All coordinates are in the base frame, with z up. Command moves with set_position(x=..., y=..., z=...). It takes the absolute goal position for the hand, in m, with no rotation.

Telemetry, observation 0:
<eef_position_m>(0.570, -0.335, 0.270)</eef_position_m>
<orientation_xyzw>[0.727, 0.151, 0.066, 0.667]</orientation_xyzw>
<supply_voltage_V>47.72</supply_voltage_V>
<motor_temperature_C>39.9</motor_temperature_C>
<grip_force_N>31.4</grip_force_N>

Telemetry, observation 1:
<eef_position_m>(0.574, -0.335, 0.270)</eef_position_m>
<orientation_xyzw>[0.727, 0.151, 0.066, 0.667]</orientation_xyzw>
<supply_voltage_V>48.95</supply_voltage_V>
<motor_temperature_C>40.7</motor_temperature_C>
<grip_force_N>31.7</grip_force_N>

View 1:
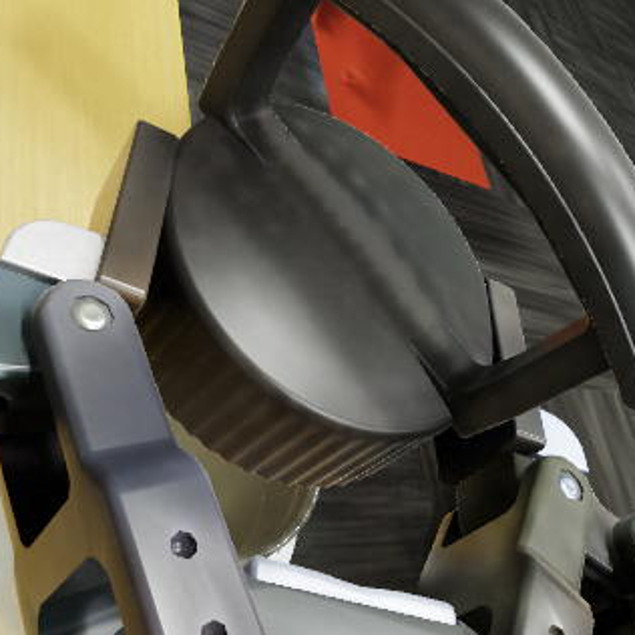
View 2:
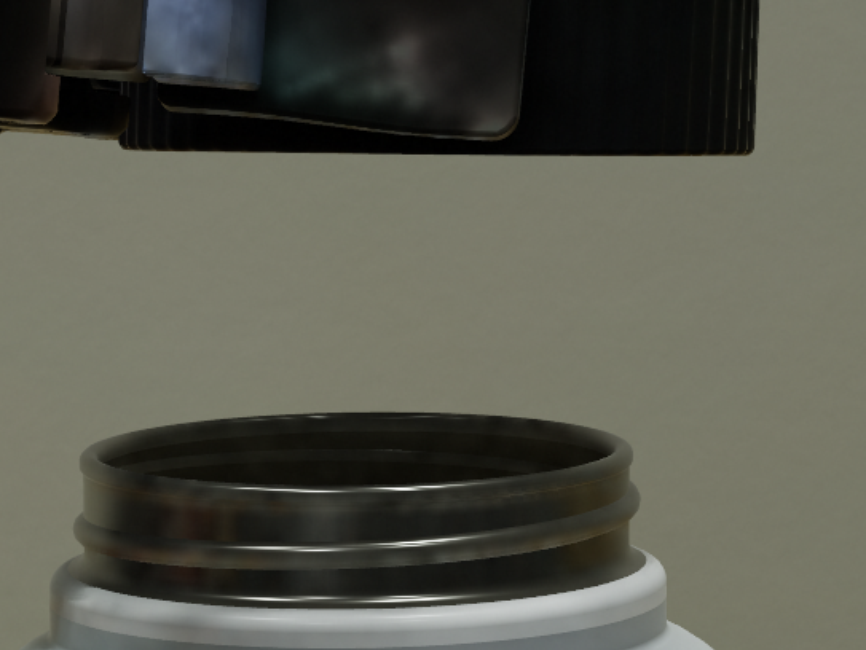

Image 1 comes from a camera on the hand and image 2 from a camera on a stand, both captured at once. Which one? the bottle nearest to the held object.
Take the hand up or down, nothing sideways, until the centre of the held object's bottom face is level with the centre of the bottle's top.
set_position(x=0.574, y=-0.335, z=0.239)

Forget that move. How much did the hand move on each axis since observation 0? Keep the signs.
(0.004, 0.000, 0.000)
